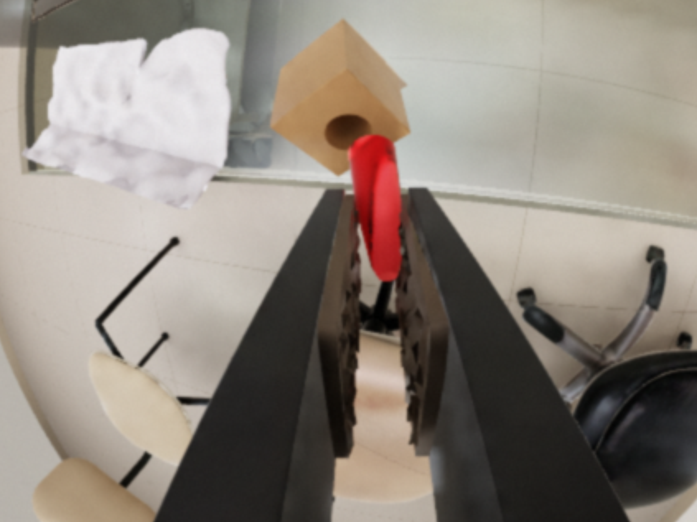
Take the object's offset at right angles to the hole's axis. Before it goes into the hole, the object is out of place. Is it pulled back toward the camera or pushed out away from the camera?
Pulled back

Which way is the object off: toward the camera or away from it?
Toward the camera, 3 mm.

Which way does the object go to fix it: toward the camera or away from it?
Away from the camera, 3 mm.

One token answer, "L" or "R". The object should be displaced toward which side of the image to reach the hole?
L
